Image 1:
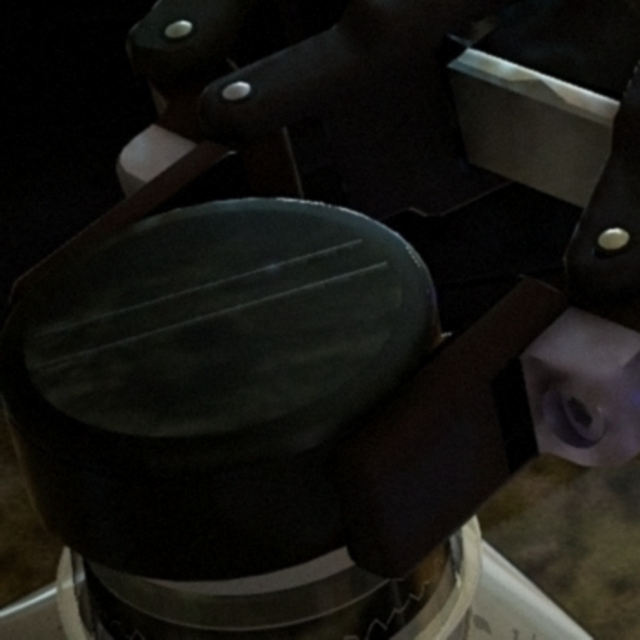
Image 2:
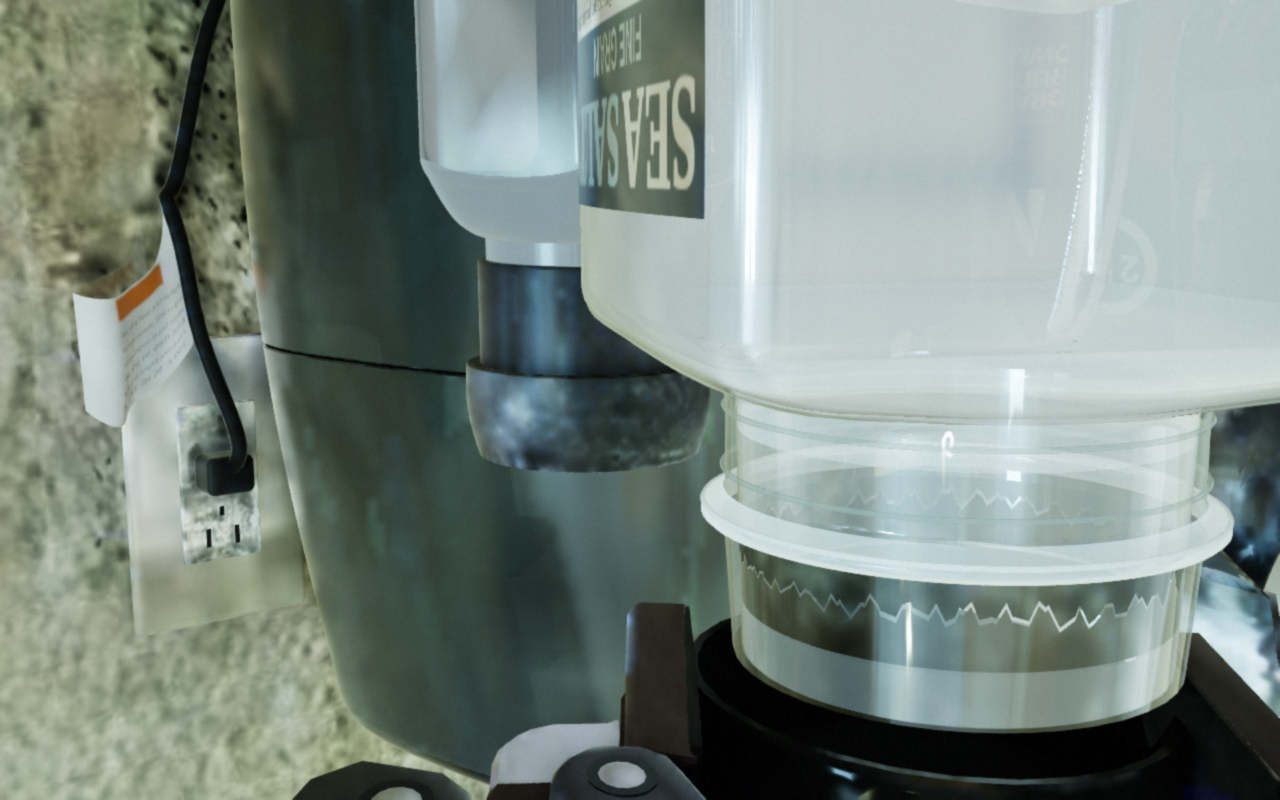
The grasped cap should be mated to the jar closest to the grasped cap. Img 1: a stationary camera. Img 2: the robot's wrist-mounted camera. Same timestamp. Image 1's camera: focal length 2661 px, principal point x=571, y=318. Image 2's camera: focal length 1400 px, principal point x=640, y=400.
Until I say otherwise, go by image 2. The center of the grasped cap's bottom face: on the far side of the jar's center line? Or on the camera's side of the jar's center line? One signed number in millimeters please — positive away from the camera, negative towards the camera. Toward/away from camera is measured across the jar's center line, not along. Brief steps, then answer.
Image 2: leading end at x=928, y=677, jar at x=951, y=647
Image 1: leading end at x=241, y=439, jar at x=255, y=469
Let g be the gap along the axis, d the offset away from image 2's camera, and s the offset to the right in image 2
s ≈ -2.4 mm
In image 2 it looks 3.4 mm out along the axis: 0.95 g - 0.32 d = 3.4
In image 1 it looks -1.2 mm across the axis (right is positive): -0.64 d + 0.77 s = -1.2
Solving: g = 3.2 mm, d = -1.0 mm
Answer: -1.0

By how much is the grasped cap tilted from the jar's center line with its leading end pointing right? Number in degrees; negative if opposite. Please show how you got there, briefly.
Leading end at x=928, y=677
10 mm back along its center line: x=920, y=761
If it were straight, that would be at x=926, y=762
The difference has a component of 6.1 px left
At about 9.13 px/mm, that's 6.1 / 9.13 = 0.7 mm
Its rear end leans asin(0.7 / 10) = 4° that way, so its leading end points right
Answer: 4
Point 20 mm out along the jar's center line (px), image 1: x=235, y=347
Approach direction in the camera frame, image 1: [0.05, 0.78, 0.62]
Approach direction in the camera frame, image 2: [0.00, -0.99, -0.16]
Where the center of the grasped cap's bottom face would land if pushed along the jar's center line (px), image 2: x=929, y=648
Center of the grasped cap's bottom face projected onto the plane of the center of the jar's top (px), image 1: x=244, y=459

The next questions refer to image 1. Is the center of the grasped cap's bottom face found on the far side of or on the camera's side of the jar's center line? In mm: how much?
2.3 mm to the far side

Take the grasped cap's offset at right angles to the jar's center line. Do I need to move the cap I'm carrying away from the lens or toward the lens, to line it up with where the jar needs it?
I need to move it toward the lens.

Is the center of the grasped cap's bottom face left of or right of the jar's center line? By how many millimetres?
1.2 mm left
